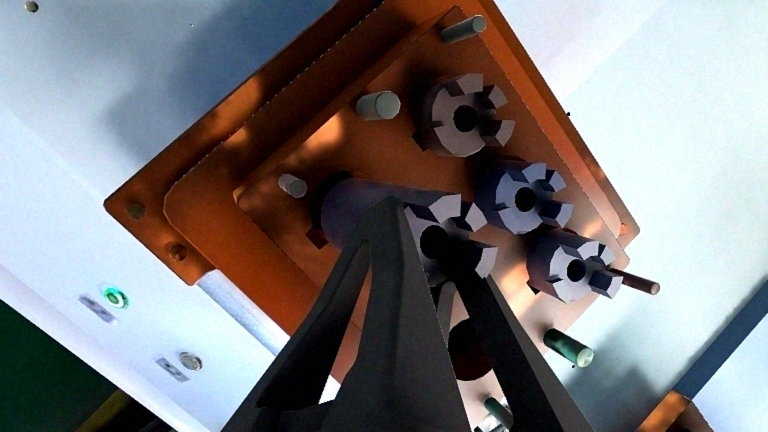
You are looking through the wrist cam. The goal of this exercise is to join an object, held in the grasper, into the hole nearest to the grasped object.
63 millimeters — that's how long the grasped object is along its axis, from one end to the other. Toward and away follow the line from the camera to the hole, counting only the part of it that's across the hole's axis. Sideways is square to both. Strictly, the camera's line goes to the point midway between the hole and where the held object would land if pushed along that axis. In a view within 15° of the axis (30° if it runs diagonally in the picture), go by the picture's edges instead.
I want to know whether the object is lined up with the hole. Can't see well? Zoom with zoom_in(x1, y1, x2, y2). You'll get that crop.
zoom_in(210, 100, 430, 320)
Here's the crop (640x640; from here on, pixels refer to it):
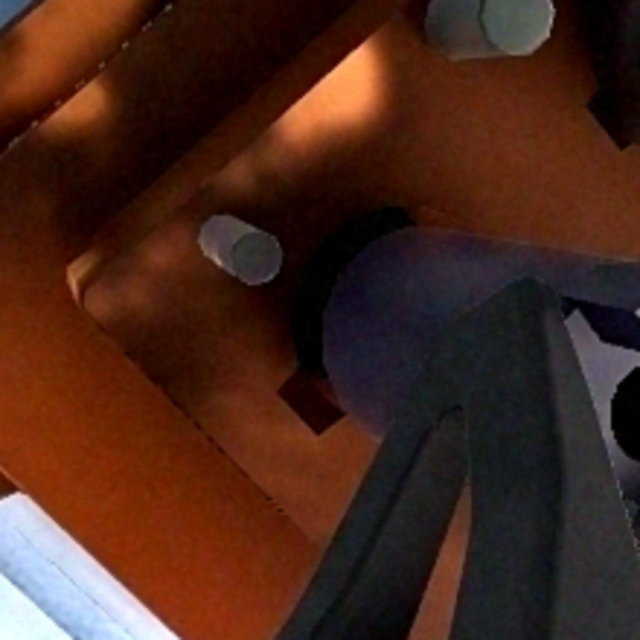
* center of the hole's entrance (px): (390, 327)
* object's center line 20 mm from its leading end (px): (495, 360)
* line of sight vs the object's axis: 27 deg
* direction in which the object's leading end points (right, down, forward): [-0.49, -0.14, 0.86]
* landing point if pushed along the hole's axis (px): (409, 330)
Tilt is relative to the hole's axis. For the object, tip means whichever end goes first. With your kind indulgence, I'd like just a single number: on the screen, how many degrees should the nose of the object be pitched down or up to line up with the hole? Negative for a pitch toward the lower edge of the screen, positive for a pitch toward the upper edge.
+5°
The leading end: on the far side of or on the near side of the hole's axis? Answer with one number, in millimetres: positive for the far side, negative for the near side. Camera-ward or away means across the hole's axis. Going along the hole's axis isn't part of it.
+2.5
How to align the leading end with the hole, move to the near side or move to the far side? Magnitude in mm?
2.5 mm to the near side
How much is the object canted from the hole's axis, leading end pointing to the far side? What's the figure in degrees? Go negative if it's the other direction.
-9
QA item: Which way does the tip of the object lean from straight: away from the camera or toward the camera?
The tip leans 9° toward the camera.
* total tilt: 10 deg
